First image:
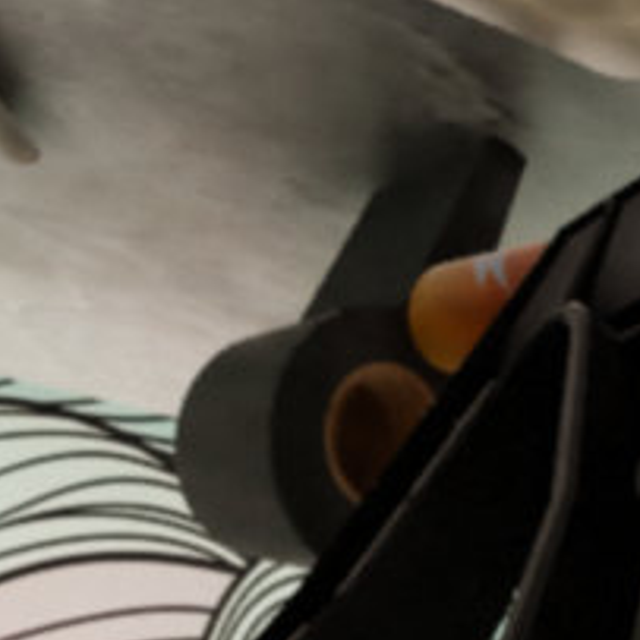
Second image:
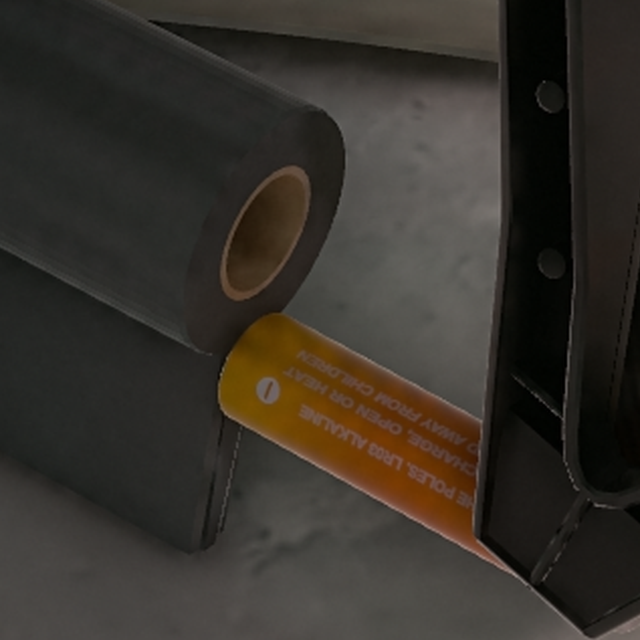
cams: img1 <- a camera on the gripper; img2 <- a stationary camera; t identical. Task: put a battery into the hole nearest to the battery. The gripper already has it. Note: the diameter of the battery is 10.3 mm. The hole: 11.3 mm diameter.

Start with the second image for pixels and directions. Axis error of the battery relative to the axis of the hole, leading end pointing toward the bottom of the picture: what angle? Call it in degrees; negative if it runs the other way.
-1

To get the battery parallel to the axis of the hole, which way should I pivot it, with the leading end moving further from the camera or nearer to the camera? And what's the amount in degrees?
2 degrees nearer

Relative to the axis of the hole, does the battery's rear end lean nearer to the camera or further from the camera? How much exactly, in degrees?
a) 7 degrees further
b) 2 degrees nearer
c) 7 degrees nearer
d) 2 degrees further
b

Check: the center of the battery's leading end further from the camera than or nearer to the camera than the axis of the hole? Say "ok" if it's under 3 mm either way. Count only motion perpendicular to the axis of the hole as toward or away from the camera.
Further
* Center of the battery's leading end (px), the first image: [449, 317]
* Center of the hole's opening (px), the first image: [386, 436]
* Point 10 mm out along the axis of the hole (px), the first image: [436, 433]
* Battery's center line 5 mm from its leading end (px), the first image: [475, 314]
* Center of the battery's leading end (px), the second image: [249, 361]
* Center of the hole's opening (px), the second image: [265, 233]
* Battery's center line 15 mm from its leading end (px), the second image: [384, 435]
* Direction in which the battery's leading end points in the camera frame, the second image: [-0.83, -0.42, 0.36]
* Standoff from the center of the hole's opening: 1.0 mm
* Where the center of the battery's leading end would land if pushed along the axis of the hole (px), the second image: [240, 356]
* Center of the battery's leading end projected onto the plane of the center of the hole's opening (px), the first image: [444, 319]

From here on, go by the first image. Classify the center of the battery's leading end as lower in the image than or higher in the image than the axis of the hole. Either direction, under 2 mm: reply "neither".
Higher

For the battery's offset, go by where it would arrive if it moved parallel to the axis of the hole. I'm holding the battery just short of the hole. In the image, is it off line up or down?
up
